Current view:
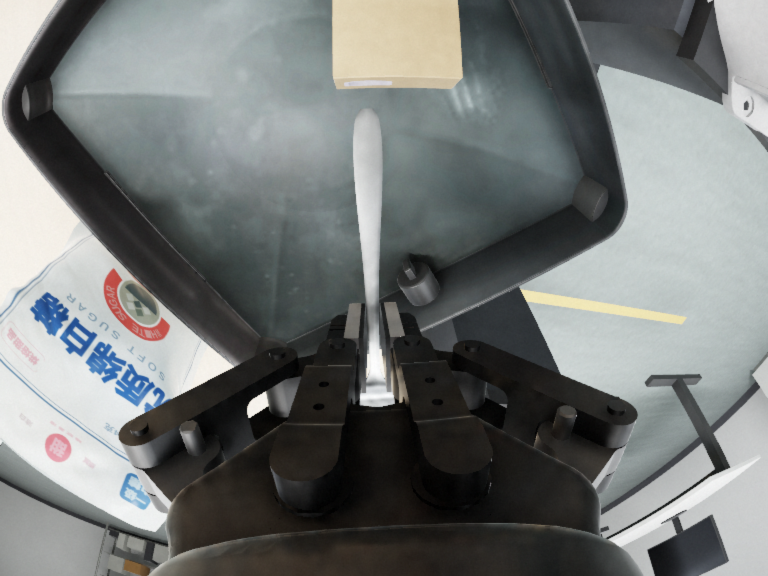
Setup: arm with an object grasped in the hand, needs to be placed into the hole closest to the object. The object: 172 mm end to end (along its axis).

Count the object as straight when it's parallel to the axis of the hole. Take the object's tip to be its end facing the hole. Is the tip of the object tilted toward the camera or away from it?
toward
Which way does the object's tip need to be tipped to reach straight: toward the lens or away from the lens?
Away from the lens, by 5°.
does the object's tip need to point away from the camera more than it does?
yes
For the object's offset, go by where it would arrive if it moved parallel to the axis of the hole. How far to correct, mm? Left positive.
-1 mm
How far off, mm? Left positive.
1 mm
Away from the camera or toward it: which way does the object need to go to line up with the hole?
away
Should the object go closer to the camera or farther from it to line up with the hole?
Farther
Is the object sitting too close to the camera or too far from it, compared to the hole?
Too close
